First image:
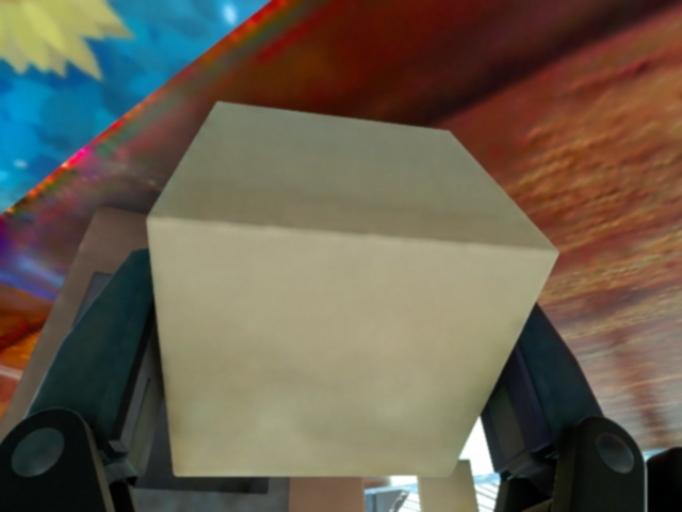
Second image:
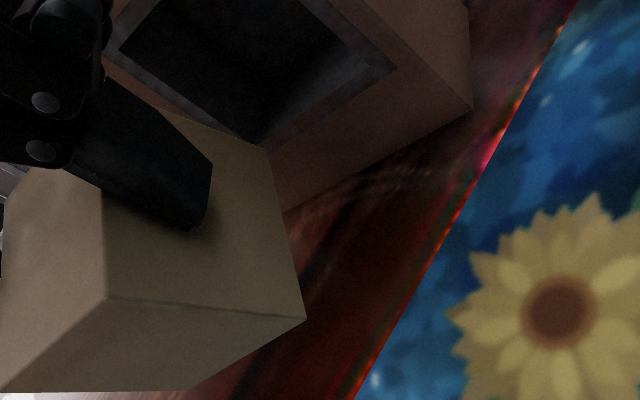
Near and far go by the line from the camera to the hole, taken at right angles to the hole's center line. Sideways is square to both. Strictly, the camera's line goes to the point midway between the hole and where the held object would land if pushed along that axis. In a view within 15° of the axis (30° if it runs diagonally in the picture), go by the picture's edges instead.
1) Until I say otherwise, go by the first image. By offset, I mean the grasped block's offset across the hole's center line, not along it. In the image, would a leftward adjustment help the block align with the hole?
Yes
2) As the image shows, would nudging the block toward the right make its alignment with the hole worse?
Yes
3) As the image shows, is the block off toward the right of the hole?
Yes
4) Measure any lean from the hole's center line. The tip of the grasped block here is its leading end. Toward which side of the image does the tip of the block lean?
Right
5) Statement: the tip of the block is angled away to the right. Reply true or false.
true
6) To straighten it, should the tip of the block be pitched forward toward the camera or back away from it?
The tip should be pitched back away from the camera.
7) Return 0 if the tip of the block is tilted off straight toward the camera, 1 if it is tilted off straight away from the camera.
0
